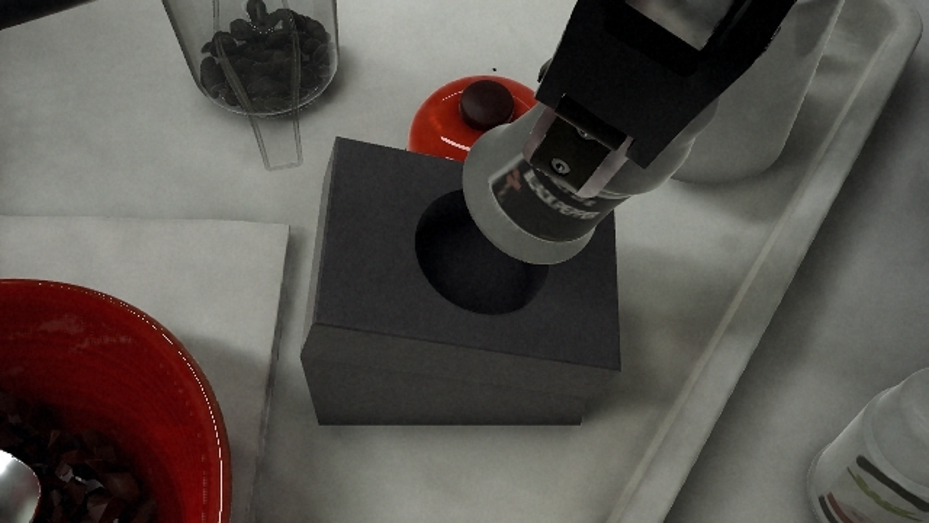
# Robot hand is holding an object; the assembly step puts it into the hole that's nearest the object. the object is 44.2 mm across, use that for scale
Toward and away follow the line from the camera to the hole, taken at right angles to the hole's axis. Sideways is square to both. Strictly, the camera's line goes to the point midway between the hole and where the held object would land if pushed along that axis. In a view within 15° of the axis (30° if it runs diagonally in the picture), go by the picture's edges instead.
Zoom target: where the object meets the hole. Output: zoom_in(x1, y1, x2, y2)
zoom_in(360, 80, 680, 400)
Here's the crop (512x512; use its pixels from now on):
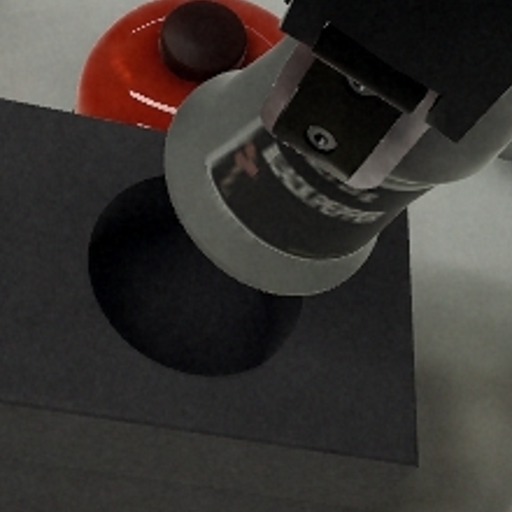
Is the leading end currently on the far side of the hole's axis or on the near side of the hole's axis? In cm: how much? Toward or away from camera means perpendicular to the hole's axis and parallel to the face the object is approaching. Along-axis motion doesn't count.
Far side, 0.29 cm
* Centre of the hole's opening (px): (197, 272)
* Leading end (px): (271, 184)
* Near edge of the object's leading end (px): (214, 267)
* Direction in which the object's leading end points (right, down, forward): [-0.42, 0.34, 0.84]
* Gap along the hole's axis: 3.44 cm
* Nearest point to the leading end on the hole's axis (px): (254, 187)
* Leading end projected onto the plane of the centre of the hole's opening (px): (213, 268)
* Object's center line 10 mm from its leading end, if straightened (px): (290, 155)
